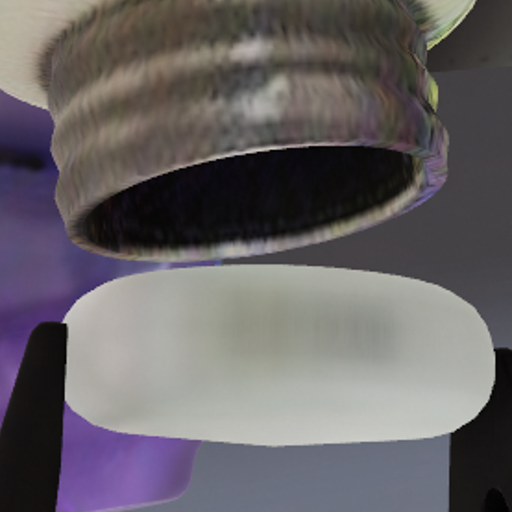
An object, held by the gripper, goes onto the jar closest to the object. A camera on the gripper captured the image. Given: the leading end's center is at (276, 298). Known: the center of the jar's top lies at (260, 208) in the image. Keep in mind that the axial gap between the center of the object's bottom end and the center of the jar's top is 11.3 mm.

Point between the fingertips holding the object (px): (277, 352)
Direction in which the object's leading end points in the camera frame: [0.02, -0.93, 0.36]
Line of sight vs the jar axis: 74.1°
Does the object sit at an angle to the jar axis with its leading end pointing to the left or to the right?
Right
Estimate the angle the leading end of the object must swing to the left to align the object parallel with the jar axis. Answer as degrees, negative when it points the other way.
10.2
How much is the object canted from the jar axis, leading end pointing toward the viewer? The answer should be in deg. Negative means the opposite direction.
0.9
